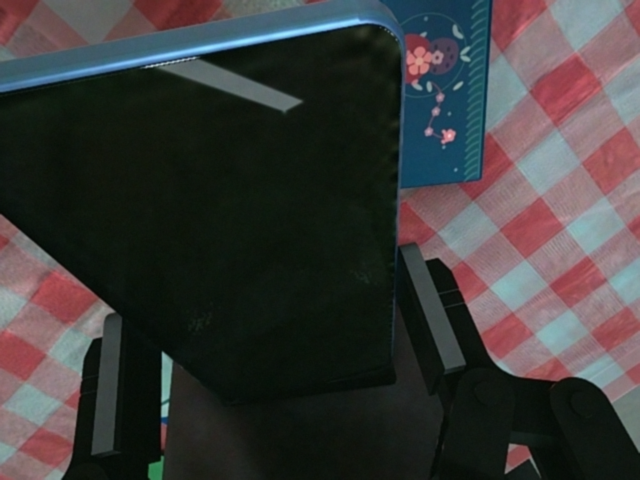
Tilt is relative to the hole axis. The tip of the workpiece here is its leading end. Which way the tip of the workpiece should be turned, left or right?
It should be turned to the left.
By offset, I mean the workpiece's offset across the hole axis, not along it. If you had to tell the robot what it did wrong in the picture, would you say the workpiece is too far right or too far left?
I'd say it's too far right.
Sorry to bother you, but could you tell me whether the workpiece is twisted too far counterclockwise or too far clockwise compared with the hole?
Counterclockwise
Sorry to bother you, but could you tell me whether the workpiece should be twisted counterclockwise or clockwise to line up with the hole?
Clockwise
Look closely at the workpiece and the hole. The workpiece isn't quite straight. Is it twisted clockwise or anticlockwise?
anticlockwise
